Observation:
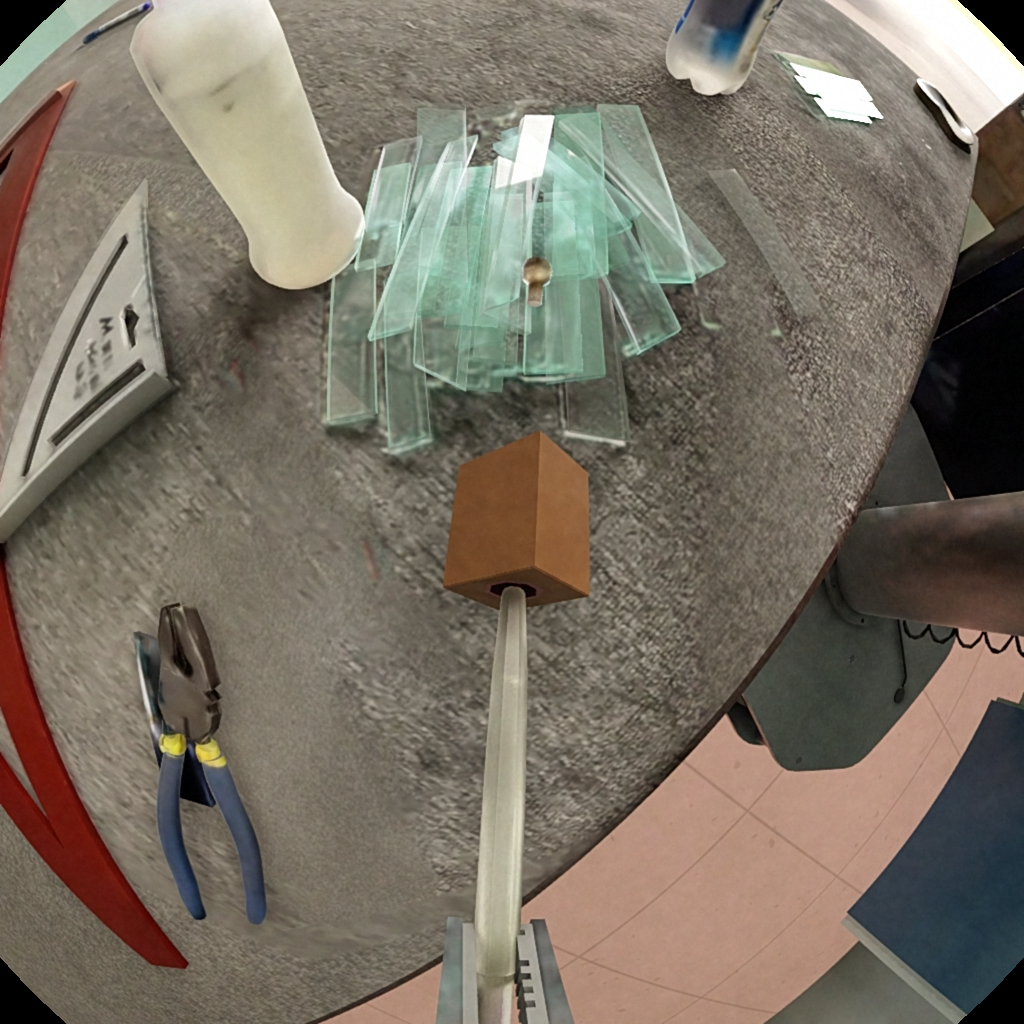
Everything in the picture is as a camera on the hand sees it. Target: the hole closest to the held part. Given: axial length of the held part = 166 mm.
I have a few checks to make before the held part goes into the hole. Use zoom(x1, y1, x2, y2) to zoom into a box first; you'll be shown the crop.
zoom(450, 580, 610, 740)
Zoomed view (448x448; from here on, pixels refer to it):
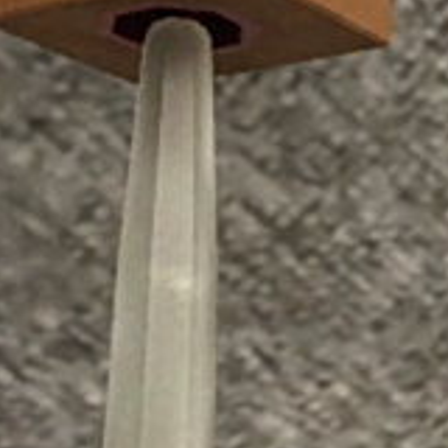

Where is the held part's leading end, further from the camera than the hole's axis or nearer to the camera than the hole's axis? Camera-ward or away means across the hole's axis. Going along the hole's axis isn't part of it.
Nearer

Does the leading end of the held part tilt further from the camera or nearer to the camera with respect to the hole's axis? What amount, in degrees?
Further, 10.3°

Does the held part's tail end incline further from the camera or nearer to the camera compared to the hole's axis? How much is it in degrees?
Nearer, 10.3°
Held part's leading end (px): (177, 30)
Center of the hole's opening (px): (178, 30)
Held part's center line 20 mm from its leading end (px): (169, 201)
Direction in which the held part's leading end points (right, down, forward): [0.04, -0.78, 0.62]
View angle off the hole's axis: 71.4°
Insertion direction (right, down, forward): [0.06, -0.88, 0.47]
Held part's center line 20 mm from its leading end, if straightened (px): (165, 211)
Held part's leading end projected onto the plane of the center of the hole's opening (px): (178, 16)
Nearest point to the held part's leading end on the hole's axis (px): (177, 44)
